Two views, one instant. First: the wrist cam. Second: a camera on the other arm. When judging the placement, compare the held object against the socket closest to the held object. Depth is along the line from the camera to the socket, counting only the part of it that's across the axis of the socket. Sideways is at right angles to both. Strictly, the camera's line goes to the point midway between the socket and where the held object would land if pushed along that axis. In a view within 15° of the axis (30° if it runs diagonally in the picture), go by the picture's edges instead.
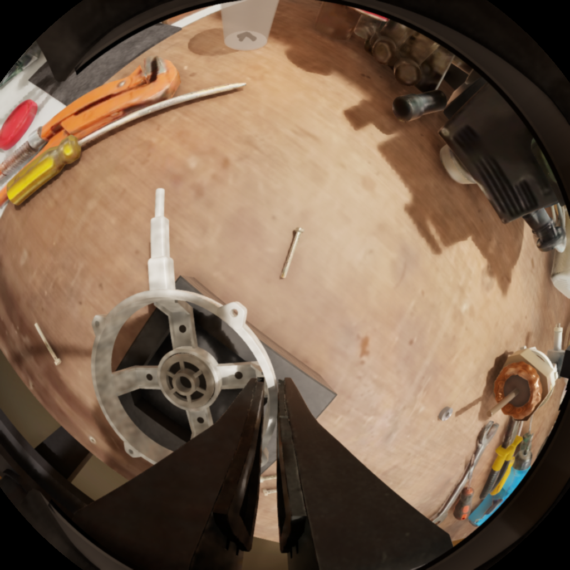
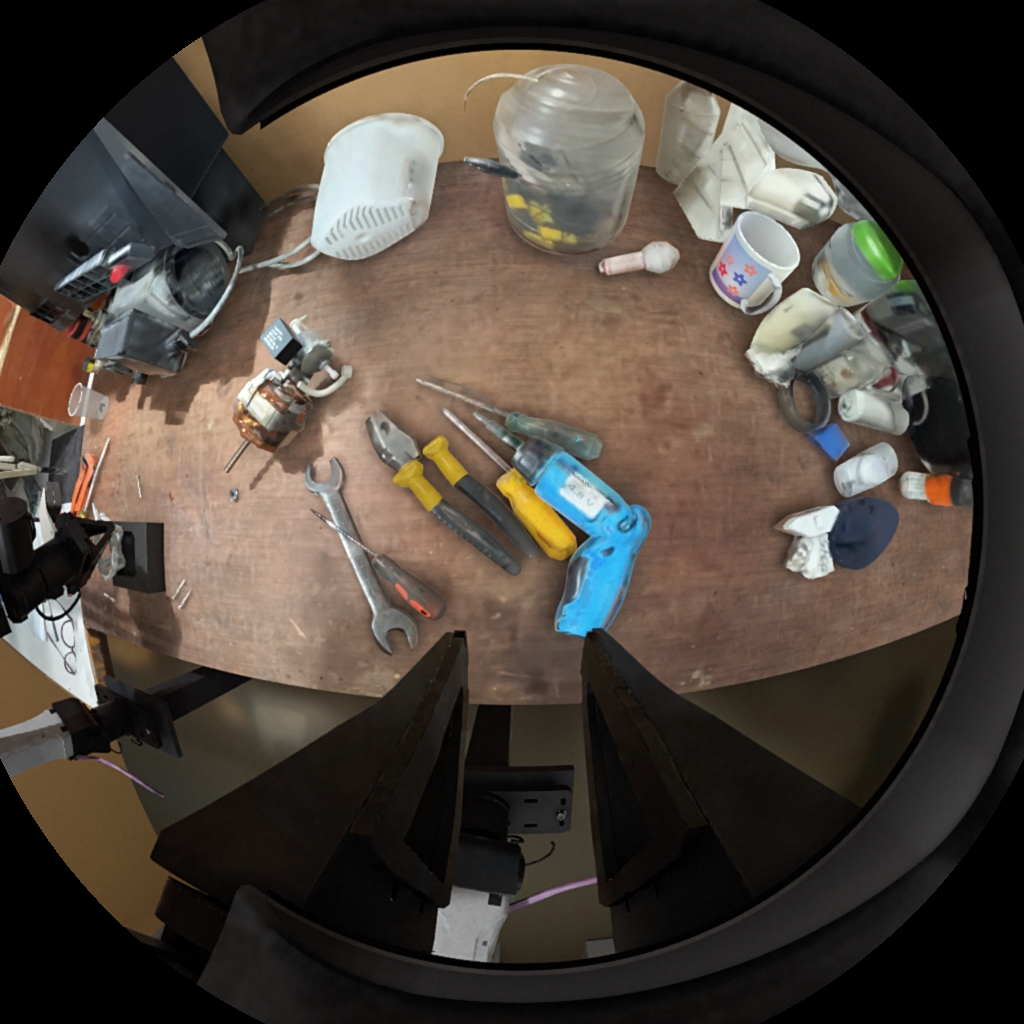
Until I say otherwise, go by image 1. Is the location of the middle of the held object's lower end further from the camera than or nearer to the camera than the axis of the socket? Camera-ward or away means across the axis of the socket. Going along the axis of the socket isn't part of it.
nearer
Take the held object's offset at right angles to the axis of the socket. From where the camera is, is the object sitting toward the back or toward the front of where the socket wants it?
front
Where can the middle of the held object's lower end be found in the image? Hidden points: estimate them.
(192, 375)
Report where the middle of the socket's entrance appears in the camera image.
(196, 395)
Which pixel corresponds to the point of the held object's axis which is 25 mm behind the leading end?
(173, 394)
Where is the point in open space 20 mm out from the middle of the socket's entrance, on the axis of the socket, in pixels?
(190, 412)
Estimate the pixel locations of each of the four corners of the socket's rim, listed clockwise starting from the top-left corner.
(181, 310), (281, 385), (214, 458), (123, 396)
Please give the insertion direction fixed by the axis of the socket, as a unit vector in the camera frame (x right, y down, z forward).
[-0.17, 0.00, 0.99]
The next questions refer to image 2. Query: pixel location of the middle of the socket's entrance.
(124, 554)
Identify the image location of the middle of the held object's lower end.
(117, 545)
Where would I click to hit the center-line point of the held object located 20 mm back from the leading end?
(107, 547)
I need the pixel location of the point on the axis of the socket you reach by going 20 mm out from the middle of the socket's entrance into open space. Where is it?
(114, 554)
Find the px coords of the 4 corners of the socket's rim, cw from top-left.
(114, 530), (134, 531), (136, 579), (115, 574)
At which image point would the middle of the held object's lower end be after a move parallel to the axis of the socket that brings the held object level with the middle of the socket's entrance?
(121, 545)
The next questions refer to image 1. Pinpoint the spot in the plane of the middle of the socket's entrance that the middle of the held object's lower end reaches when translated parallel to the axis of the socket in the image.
(195, 370)
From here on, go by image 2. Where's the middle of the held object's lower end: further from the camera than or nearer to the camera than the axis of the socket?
further
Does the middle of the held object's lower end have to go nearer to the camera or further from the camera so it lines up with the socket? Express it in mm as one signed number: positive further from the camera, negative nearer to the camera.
-8.1
